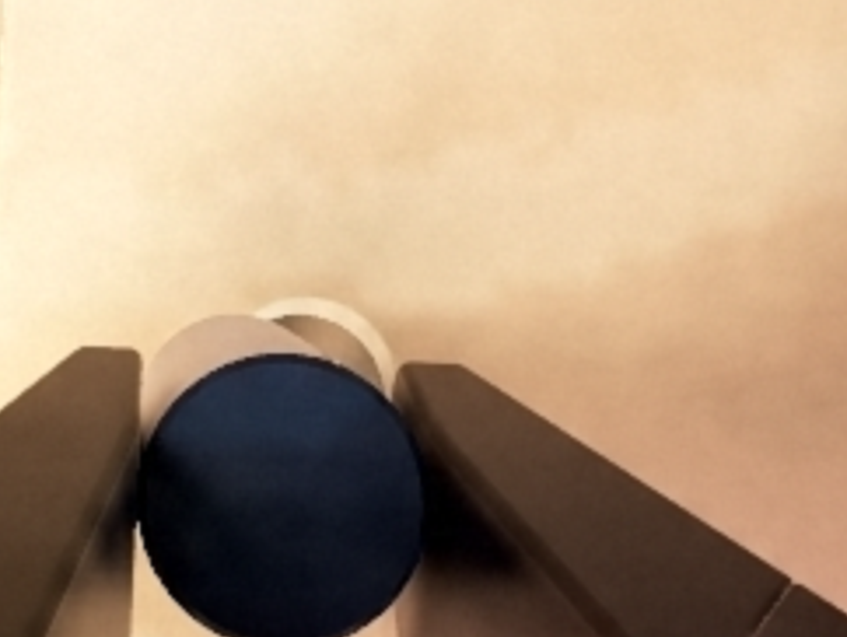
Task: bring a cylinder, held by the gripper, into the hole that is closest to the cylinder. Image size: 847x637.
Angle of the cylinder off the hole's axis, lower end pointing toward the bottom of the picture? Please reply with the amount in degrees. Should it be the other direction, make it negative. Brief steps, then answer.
Lower end at (234,411)
30 mm back along its center line: (259,458)
If it were straight, that would be at (235,390)
The difference has a component of 67.8 px toward the bottom of the picture
At about 15.52 px/mm, that's 67.8 / 15.52 = 4.4 mm
Its rear end leans asin(4.4 / 30) = 8° that way, so its lower end points toward the top of the picture
Answer: -8

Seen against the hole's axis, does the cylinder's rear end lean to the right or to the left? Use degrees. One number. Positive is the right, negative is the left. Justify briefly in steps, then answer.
Lower end at (234,411)
30 mm back along its center line: (259,458)
If it were straight, that would be at (235,390)
The difference has a component of 22.9 px to the right
At about 15.3 px/mm, that's 22.9 / 15.3 = 1.5 mm
Its rear end leans asin(1.5 / 30) = 3° that way, so its lower end points to the left
Answer: 3

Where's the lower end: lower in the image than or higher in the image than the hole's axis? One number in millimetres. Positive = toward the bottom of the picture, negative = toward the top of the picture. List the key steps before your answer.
Lower end at (234,411), hole at (306,389)
Gap along the axis ≈ 18.5 mm
Pushed straight in, it lands at (234,421)
Its miss has a component of 31.2 px toward the bottom of the picture
Scale that way ≈ 10.92 px/mm
Offset = 31.2 / 10.92 = 2.9 mm
Answer: 2.9
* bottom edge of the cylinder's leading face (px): (235,510)
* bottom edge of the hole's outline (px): (308,482)
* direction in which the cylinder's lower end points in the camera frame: [0.02, 0.09, 1.00]
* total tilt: 9°
